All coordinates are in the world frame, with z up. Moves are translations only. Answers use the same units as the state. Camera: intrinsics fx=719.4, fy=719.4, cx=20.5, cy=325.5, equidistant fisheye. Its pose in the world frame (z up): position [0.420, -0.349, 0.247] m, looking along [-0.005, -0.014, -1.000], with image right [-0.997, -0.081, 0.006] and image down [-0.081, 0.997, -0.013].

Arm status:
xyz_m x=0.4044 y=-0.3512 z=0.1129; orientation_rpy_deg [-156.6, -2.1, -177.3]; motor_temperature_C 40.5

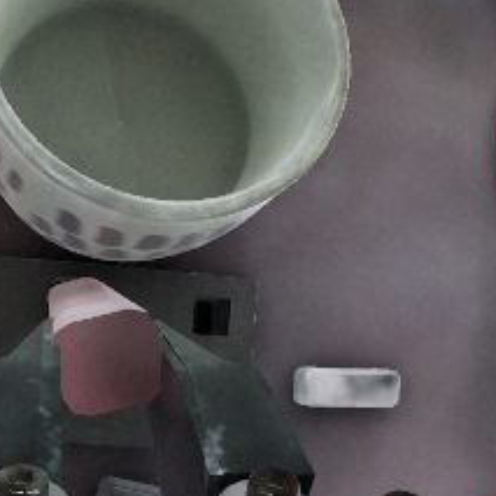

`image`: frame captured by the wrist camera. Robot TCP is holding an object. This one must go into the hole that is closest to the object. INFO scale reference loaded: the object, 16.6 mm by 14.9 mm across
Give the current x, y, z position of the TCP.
x=0.4044 y=-0.3512 z=0.1129
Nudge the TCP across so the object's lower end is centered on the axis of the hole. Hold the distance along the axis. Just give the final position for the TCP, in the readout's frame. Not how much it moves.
x=0.4042 y=-0.3512 z=0.1129
